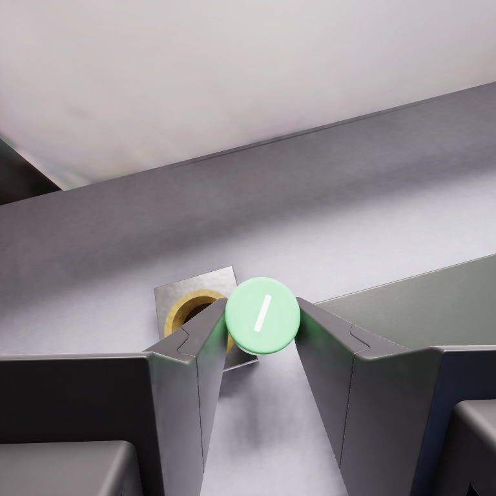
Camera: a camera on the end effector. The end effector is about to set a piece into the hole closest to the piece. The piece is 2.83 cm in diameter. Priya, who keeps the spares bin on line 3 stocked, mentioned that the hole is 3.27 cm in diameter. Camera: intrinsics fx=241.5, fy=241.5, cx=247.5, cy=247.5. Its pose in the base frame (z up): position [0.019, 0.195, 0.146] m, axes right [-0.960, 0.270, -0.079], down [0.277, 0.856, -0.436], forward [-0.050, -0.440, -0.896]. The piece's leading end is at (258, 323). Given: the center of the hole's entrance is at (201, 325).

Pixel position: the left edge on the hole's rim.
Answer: (171, 325)

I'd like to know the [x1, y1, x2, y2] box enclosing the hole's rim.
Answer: [171, 296, 230, 358]

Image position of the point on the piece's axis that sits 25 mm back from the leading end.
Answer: (262, 314)

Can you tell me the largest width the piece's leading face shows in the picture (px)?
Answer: 62 px

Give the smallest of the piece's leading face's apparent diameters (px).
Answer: 59 px

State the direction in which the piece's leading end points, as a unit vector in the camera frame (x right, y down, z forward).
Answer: [-0.02, 0.42, 0.91]

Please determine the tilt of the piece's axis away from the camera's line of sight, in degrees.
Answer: 8 degrees

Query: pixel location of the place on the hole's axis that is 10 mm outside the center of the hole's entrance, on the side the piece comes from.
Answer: (196, 322)

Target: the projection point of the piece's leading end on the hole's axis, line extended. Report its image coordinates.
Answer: (193, 321)

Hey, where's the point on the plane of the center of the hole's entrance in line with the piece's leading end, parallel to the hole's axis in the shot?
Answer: (259, 327)

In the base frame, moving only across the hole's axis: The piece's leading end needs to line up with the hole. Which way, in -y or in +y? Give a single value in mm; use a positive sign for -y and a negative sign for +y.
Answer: 9.9

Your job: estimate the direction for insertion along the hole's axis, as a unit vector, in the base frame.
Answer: [0.00, 0.00, -1.00]

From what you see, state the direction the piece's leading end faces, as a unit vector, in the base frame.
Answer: [0.09, -0.05, -1.00]

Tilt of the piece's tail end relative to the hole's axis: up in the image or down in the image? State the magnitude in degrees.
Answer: down, 1 degree

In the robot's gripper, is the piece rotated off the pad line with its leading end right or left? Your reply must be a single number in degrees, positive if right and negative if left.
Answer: 0

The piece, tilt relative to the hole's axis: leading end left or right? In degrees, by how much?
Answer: left, 6 degrees
